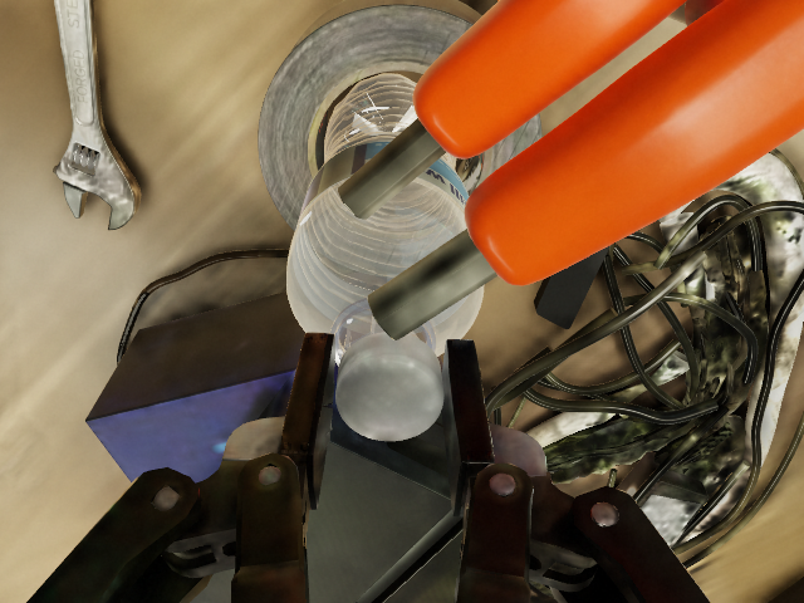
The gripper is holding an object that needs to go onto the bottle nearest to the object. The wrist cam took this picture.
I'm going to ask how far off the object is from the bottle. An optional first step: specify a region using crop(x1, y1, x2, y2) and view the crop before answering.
crop(320, 290, 500, 470)
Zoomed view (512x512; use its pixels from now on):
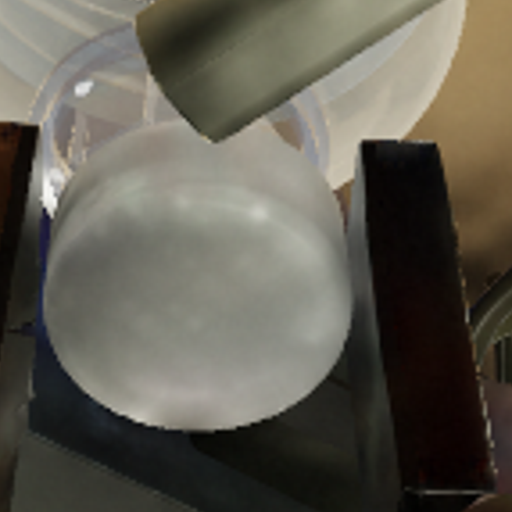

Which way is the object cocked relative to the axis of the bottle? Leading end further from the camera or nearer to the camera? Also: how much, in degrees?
0 degrees

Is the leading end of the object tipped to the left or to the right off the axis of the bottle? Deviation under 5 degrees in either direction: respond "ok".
ok

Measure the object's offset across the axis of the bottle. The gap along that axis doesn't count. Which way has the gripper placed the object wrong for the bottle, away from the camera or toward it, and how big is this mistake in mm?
Toward the camera, 3 mm.

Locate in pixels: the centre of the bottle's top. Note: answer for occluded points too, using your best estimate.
(169, 211)

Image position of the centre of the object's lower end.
(197, 242)

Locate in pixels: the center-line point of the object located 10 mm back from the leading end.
(195, 317)

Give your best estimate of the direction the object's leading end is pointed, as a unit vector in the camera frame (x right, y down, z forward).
[0.00, -0.53, 0.85]

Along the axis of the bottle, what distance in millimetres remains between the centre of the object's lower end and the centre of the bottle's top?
8 mm

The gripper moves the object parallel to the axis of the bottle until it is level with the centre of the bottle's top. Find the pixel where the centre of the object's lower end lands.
(200, 187)
